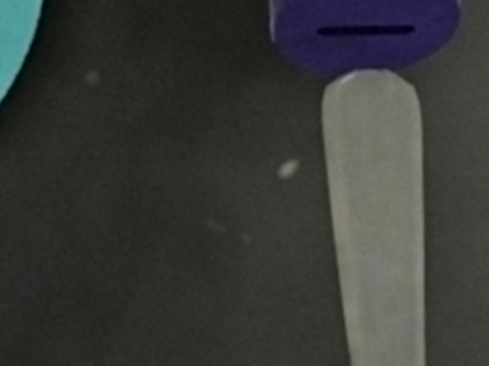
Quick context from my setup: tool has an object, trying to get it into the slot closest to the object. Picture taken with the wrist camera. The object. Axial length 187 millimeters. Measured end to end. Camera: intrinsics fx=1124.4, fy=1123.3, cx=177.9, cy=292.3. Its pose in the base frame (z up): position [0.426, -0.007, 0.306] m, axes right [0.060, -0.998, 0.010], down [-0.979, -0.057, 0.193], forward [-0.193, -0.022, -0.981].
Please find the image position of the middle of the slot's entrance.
(365, 30)

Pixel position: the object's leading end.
(368, 71)

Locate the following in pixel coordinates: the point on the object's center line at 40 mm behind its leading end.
(383, 303)

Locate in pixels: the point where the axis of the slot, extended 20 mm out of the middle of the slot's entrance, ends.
(374, 139)

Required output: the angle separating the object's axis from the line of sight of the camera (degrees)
61°

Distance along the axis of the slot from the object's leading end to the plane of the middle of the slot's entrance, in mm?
8.0 mm

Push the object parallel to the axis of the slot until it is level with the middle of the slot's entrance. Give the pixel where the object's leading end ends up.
(365, 28)

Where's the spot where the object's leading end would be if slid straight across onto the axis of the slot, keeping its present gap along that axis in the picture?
(368, 73)

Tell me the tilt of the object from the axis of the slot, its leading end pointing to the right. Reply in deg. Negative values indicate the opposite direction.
1

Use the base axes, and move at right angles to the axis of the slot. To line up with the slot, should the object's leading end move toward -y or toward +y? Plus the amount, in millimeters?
-y, 0.2 mm

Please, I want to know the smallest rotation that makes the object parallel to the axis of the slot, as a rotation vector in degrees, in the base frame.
[0, 0, 1]

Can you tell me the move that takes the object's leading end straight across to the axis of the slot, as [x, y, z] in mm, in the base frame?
[-0.3, -0.2, -0.5]

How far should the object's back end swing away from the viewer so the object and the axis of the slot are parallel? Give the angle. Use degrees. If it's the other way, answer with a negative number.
1

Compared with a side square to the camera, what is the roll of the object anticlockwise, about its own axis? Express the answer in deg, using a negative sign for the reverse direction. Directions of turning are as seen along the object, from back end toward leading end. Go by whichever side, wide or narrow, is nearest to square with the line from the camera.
-11
